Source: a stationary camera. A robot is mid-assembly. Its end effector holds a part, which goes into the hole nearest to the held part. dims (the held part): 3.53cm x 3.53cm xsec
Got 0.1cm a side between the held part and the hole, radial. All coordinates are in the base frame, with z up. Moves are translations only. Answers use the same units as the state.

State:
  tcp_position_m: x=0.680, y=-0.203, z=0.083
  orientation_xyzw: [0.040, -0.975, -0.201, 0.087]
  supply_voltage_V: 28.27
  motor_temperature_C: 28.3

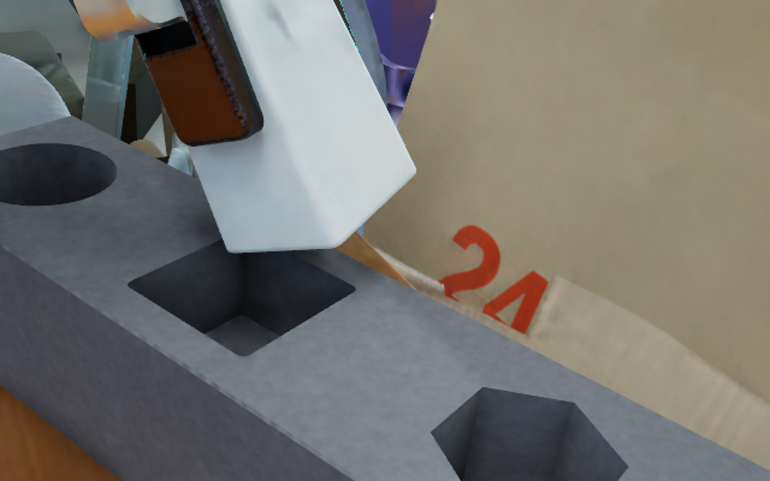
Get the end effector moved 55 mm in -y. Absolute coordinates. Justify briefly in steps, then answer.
Now at x=0.680, y=-0.203, z=0.083
Move by x=0.000, y=-0.055, z=0.000
x: 0.680 + 0.000 = 0.680
y: -0.203 - 0.055 = -0.258
z: 0.083 + 0.000 = 0.083
Answer: x=0.680, y=-0.258, z=0.083
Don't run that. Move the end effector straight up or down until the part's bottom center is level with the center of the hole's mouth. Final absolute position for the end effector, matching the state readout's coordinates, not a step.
x=0.680, y=-0.203, z=0.071
